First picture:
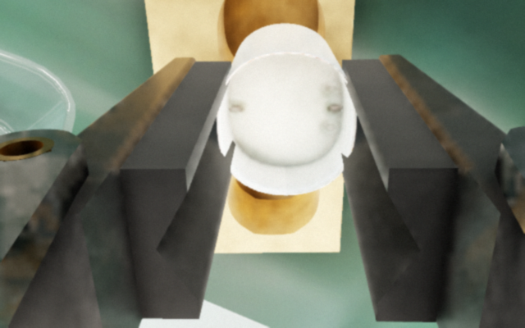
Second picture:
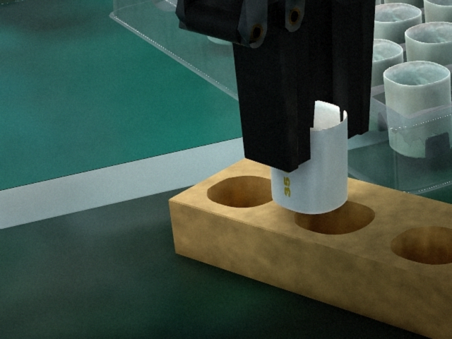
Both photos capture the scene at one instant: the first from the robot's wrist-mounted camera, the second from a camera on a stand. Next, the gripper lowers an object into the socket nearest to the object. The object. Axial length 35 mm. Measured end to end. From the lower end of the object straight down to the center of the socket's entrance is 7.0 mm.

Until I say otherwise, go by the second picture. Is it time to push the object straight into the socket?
No. Tilt the object's back end 3 deg left, pivoting on its leading end. Shift the object 8.9 mm right and 3.6 mm toward the camera. Then slide it straight in.
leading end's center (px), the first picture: [283, 82]
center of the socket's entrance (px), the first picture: [271, 40]
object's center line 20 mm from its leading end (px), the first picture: [285, 105]
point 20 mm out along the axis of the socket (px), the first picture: [271, 62]
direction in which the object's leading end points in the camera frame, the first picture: [0.02, -0.41, 0.91]
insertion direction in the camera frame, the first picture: [0.01, -0.46, 0.89]
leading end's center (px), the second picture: [309, 198]
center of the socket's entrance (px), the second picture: [333, 216]
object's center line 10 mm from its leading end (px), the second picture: [308, 175]
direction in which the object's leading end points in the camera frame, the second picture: [0.05, 0.90, 0.44]
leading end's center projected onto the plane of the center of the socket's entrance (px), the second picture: [310, 214]
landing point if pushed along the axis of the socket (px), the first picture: [283, 73]
